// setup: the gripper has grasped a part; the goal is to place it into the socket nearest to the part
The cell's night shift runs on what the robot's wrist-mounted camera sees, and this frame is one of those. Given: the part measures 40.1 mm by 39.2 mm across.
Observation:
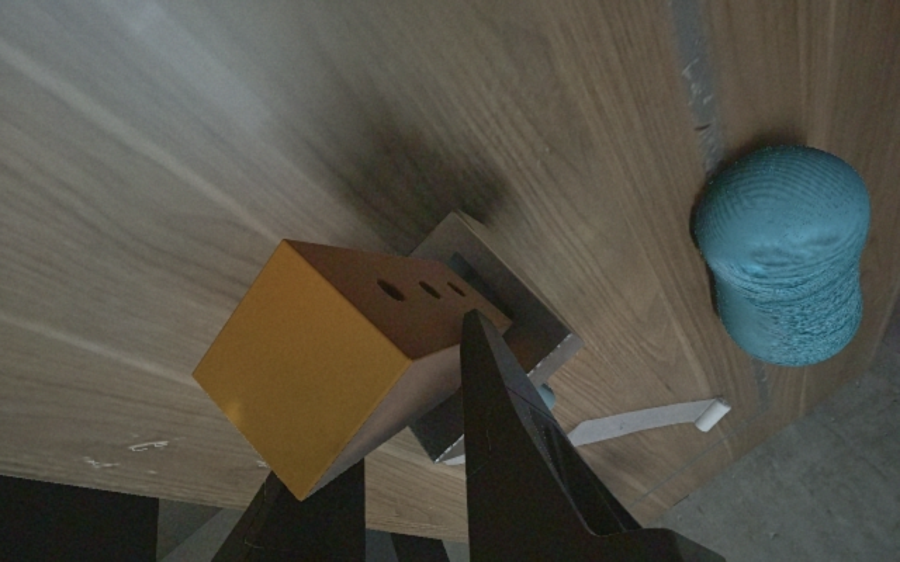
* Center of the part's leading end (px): (448, 327)
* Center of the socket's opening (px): (452, 313)
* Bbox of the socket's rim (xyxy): [395, 250, 515, 380]
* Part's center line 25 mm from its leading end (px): (427, 333)
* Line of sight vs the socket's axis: 24.5°
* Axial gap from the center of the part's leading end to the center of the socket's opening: 6.6 mm
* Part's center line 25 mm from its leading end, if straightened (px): (422, 319)
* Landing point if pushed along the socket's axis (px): (454, 329)

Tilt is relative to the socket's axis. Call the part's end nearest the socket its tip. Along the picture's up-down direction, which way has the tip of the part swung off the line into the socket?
Upward

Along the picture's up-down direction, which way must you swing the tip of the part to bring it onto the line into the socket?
Downward

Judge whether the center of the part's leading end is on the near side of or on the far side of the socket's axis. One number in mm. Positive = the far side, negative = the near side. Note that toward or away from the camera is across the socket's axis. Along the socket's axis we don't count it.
-3.7

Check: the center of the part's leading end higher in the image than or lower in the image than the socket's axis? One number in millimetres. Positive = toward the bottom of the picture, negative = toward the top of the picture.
6.3

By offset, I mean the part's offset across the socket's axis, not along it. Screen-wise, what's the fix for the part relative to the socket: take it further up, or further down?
Take it further up on the screen.

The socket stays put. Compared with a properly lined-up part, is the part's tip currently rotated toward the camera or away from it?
The tip is rotated 8.2° away from the camera.

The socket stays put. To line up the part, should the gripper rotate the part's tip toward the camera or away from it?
Rotate the tip 8.2° toward the camera.

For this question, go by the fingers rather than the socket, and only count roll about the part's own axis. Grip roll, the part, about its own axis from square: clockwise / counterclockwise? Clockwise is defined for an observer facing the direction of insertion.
Counterclockwise

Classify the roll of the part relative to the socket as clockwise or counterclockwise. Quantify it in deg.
5.2° counterclockwise

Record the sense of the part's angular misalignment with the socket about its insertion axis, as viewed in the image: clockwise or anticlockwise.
anticlockwise
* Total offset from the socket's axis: 7.3 mm
